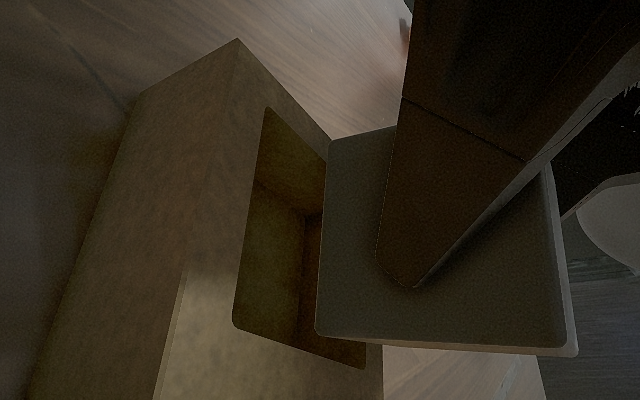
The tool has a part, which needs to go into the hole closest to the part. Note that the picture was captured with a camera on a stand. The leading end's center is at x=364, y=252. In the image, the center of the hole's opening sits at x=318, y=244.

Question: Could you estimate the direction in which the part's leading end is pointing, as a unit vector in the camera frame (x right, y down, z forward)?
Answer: [-0.84, 0.13, 0.52]
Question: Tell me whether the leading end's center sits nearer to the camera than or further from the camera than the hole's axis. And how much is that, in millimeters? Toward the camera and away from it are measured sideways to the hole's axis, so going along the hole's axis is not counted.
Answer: 20.9 mm further
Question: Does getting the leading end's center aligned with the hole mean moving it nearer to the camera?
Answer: Yes
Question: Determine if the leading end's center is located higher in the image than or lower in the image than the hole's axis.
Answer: Lower
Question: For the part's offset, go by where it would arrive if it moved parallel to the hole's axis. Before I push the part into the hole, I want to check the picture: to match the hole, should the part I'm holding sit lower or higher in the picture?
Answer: higher
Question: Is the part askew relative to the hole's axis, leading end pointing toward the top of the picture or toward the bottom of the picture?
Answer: Up
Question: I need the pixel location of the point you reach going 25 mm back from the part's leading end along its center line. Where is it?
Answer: x=443, y=246
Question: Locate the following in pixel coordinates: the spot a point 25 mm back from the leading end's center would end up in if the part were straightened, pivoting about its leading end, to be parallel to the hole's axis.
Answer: x=443, y=237
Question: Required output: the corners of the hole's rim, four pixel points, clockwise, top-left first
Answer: x=265, y=102, x=365, y=201, x=365, y=371, x=229, y=326
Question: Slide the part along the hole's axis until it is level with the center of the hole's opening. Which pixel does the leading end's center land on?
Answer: x=354, y=254
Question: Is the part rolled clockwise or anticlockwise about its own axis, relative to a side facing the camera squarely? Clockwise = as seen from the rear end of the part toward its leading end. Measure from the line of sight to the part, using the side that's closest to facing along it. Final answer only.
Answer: Clockwise
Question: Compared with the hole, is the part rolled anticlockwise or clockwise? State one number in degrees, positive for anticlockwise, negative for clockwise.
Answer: 7.6
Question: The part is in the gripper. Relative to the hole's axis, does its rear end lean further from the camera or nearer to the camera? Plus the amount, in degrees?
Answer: 2.0° nearer
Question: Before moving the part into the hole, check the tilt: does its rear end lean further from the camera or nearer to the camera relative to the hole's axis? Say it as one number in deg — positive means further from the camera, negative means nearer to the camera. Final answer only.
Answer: -2.0
